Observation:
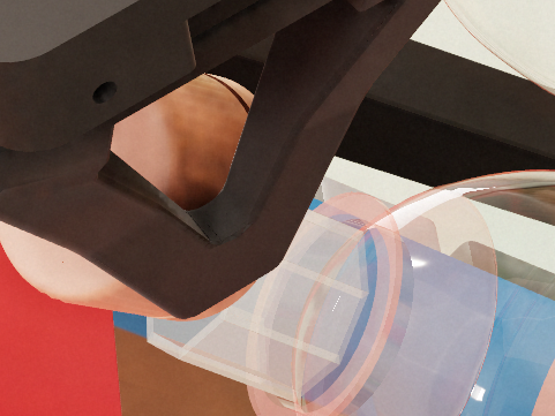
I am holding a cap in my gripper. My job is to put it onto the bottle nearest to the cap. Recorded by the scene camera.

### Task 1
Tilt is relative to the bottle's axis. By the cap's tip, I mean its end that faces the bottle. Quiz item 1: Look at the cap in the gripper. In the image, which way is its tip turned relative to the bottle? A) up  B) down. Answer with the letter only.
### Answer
A

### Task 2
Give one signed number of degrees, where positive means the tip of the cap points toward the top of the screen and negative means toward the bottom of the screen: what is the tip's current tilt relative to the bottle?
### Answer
7

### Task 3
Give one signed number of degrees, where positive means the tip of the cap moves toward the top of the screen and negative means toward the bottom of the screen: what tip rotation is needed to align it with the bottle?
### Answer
-7

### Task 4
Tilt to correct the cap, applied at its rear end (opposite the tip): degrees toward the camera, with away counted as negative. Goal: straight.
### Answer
-22°

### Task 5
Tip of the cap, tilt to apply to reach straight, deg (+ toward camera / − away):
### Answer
22°

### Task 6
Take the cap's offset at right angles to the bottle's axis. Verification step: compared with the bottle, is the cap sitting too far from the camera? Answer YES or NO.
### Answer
NO

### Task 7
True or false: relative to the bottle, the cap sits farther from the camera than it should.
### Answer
False

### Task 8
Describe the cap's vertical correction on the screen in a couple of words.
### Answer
Move it down

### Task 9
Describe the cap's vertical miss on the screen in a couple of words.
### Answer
Too far up

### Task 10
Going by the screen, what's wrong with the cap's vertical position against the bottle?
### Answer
It's high
